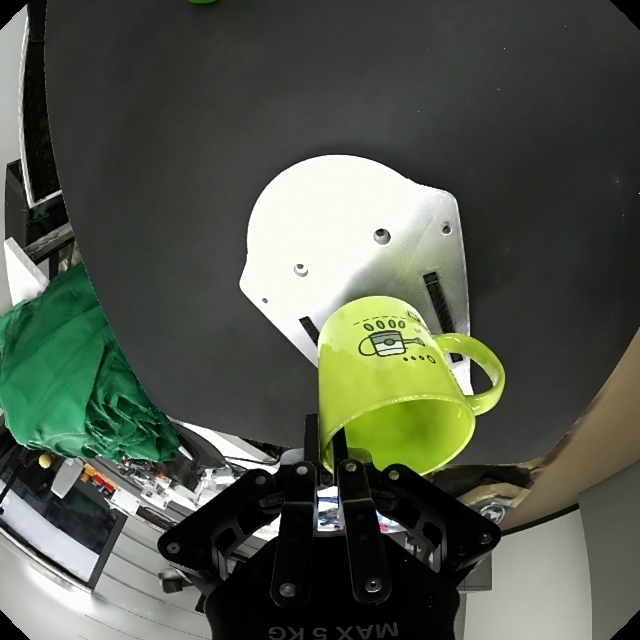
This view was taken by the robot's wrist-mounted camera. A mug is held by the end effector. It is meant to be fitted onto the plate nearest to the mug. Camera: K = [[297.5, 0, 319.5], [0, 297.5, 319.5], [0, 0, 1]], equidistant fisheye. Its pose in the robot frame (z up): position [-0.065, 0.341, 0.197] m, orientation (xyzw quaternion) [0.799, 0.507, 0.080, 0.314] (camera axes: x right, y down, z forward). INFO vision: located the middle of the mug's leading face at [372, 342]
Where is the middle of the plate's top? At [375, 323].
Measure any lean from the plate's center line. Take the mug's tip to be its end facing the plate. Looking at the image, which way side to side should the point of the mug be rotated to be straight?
Right

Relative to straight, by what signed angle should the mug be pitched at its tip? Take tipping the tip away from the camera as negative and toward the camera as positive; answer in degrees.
+4°

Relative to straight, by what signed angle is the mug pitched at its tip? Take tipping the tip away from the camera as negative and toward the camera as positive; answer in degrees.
-4°

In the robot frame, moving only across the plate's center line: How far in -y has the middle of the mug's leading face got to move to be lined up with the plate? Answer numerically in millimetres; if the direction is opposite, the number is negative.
-0.3

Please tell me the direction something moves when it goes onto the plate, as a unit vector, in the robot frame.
[0.00, 0.00, -1.00]

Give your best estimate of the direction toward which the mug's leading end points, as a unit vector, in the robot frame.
[-0.04, -0.22, -0.97]
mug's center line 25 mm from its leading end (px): [378, 364]
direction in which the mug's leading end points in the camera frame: [-0.03, -0.53, 0.85]
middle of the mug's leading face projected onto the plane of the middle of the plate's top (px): [374, 321]
